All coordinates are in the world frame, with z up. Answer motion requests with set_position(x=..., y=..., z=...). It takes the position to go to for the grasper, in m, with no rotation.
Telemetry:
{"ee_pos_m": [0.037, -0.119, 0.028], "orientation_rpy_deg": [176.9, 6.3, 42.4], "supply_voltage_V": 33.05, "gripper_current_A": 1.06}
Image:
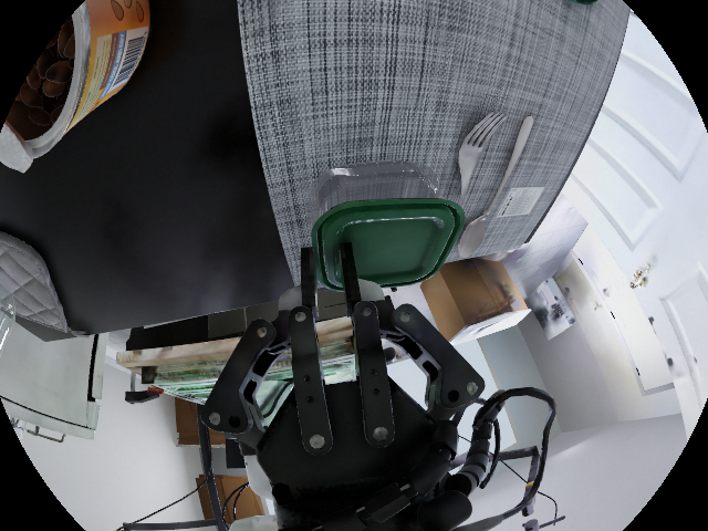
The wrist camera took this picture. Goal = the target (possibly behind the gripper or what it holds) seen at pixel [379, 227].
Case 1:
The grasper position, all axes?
[0.037, -0.119, 0.028]

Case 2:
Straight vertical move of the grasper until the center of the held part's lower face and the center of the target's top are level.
set_position(x=0.037, y=-0.119, z=0.005)
